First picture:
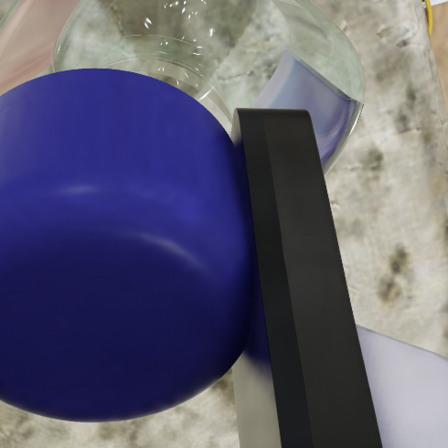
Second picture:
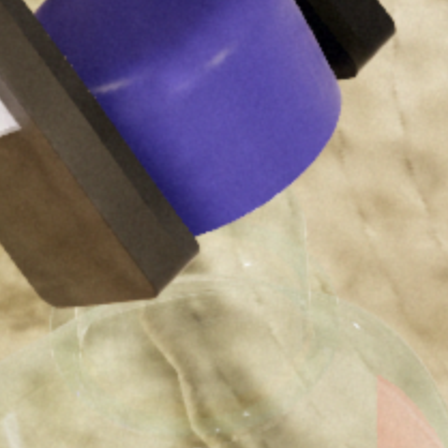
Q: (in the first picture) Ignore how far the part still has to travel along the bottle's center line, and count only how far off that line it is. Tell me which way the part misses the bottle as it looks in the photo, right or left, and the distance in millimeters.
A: Left, 3.7 millimeters

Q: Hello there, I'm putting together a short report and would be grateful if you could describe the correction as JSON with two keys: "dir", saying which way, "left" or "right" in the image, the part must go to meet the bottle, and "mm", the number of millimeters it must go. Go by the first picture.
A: {"dir": "right", "mm": 3.7}

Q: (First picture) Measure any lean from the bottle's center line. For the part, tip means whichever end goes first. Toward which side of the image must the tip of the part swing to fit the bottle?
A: Right

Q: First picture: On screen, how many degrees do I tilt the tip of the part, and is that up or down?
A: 22°, down
